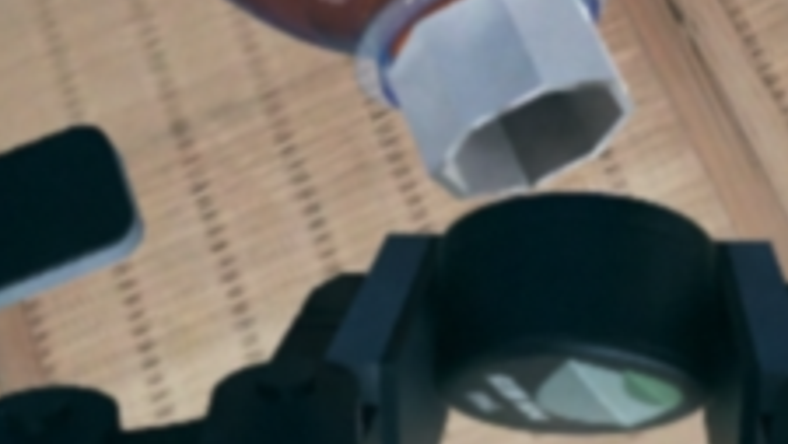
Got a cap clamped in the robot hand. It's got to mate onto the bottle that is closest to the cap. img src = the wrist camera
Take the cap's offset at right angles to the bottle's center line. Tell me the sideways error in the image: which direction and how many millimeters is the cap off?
Left, 0.9 mm
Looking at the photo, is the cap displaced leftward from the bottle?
Yes
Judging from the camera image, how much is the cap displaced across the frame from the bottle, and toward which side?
0.9 mm toward the left
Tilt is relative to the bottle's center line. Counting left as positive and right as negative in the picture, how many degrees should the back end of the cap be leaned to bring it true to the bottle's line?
-23.4°
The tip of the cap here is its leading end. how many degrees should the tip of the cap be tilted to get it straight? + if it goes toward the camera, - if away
+7.1°
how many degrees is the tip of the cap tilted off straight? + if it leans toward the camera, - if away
-7.1°
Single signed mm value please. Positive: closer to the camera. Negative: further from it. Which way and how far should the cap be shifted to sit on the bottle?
2.0
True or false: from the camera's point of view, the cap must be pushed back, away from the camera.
False
